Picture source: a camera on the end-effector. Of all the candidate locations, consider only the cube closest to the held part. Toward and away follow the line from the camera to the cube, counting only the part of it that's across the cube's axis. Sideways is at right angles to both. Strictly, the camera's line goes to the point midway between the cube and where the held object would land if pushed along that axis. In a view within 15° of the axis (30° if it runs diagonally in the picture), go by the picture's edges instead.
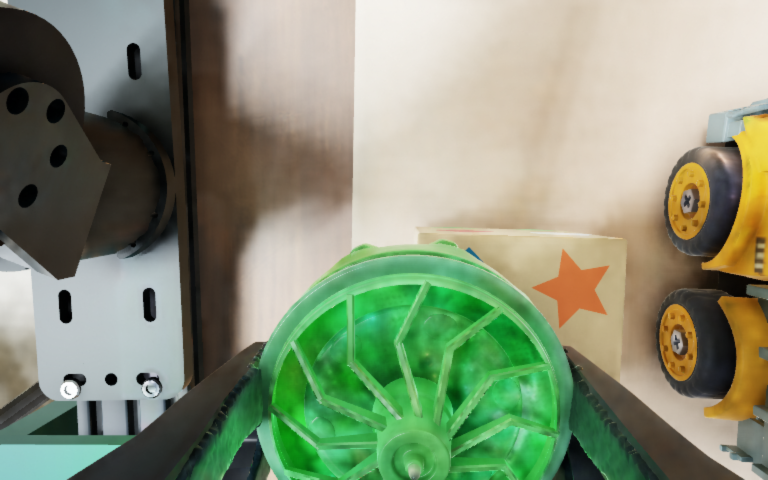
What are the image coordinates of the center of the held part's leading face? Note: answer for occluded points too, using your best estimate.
(410, 356)

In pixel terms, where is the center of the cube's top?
(518, 339)

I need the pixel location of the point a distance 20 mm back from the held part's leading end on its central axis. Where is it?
(412, 408)

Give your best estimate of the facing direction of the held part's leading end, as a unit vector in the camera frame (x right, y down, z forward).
[0.04, -0.21, 0.98]

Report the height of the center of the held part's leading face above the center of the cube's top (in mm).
21.3 mm

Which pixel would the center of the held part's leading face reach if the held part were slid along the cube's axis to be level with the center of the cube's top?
(409, 331)

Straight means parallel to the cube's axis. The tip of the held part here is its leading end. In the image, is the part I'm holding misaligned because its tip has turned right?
Yes

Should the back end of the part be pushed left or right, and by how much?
Right, 3°

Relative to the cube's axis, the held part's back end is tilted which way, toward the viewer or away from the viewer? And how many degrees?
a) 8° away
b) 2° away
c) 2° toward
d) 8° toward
a

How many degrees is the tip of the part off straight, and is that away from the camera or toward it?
8°, toward the camera

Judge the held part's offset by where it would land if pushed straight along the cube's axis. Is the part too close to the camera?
Yes.
